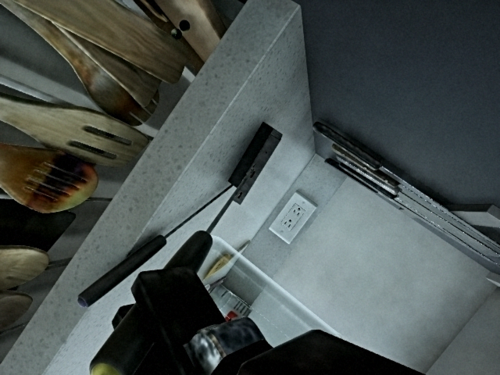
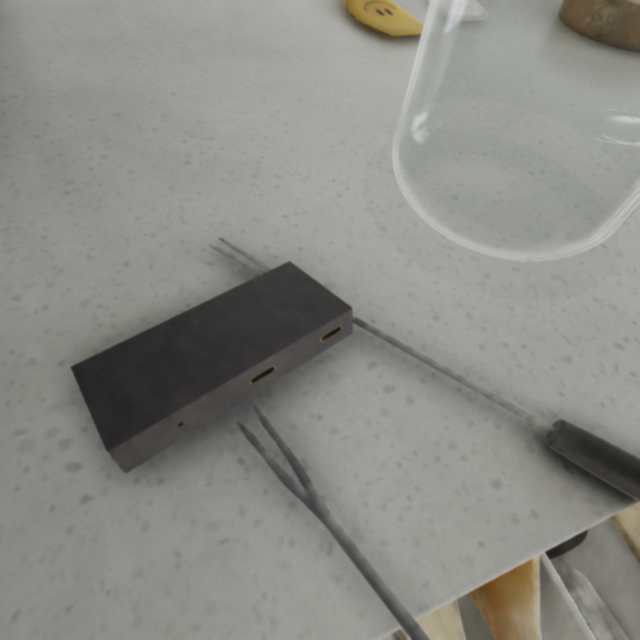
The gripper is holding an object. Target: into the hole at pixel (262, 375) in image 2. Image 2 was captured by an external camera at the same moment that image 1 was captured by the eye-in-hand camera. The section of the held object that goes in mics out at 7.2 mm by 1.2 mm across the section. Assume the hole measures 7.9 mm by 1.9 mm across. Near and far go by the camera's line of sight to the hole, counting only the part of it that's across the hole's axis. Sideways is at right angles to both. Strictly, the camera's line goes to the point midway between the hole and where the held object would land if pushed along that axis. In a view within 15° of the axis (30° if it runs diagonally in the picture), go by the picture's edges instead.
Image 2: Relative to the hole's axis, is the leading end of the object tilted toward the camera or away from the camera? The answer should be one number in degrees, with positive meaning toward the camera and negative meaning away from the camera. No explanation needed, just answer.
2

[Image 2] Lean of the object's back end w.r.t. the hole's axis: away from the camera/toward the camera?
Away

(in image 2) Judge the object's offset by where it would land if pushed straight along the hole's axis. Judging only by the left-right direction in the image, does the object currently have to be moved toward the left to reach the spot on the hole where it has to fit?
No

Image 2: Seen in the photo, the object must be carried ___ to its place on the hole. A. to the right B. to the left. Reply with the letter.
A

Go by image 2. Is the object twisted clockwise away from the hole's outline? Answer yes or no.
No

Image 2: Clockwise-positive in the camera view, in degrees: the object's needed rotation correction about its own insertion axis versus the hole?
17°

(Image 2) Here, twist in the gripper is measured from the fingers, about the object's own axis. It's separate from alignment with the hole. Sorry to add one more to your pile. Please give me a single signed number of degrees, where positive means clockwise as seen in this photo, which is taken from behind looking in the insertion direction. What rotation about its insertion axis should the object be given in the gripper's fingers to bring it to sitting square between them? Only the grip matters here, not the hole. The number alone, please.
17

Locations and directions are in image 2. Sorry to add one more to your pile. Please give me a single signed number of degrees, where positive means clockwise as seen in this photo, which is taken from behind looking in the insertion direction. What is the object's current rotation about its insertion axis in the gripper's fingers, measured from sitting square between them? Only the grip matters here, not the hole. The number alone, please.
-17

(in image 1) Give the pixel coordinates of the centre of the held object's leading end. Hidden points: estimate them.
(254, 166)

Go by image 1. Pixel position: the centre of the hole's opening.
(252, 174)

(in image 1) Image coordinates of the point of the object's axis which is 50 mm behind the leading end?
(243, 181)

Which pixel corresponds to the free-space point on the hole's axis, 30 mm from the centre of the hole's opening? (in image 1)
(247, 184)

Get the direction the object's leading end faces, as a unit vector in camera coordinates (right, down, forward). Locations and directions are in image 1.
[0.18, -0.30, 0.94]

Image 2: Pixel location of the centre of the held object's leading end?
(246, 414)

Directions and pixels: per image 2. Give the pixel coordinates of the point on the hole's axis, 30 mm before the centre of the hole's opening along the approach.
(328, 448)

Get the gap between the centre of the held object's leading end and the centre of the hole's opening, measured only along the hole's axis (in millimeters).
6.5 mm

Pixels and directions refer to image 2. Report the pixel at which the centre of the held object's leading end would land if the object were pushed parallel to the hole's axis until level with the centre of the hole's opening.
(234, 399)

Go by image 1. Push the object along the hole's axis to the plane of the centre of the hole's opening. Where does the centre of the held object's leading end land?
(255, 164)
